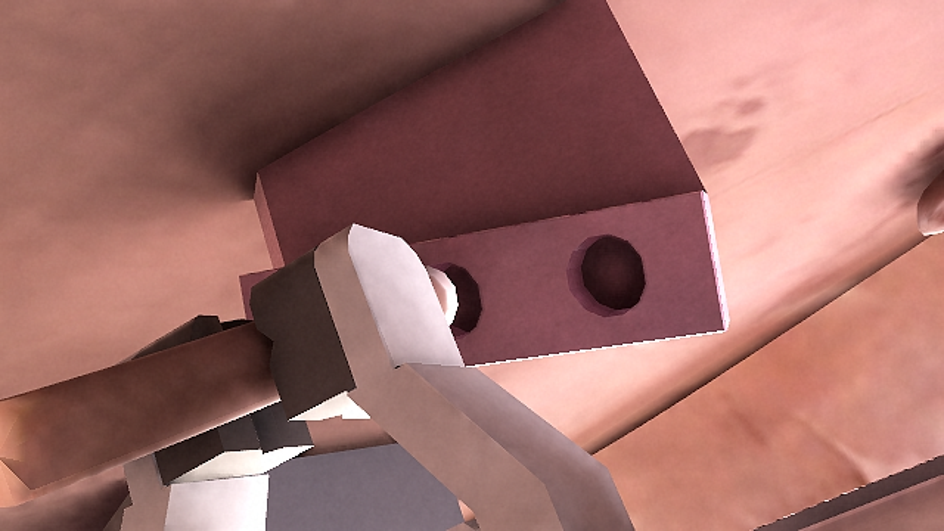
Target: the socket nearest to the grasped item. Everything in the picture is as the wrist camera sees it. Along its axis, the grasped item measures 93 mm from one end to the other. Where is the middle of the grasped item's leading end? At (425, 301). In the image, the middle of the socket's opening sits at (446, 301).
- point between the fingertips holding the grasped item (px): (254, 293)
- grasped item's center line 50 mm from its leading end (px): (267, 333)
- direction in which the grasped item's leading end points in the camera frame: [0.34, -0.04, 0.94]
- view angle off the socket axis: 19°
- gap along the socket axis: 11.3 mm
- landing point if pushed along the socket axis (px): (446, 296)
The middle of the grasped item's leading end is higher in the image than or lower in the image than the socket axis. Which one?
higher
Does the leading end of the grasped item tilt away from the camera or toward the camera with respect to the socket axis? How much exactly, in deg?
toward, 3°
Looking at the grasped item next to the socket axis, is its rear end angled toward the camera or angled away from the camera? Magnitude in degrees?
away, 3°
